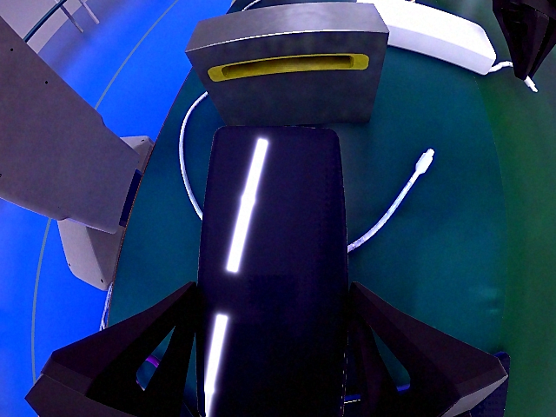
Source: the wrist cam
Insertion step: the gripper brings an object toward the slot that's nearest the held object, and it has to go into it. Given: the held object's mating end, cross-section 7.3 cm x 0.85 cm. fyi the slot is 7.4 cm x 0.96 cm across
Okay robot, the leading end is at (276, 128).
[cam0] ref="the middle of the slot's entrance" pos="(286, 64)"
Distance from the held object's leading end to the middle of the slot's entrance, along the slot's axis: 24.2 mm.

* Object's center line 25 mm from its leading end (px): (275, 165)
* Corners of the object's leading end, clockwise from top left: (218, 124), (334, 126), (331, 134), (221, 132)
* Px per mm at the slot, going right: 1.8
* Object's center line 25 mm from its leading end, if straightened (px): (275, 165)
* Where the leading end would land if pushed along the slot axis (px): (277, 98)
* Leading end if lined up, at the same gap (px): (286, 94)
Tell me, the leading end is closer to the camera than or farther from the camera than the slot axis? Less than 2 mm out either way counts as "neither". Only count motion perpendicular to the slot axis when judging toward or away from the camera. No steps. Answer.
Farther
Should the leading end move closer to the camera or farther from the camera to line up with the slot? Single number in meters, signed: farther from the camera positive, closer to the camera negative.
-0.0291
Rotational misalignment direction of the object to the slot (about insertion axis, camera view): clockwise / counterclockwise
clockwise
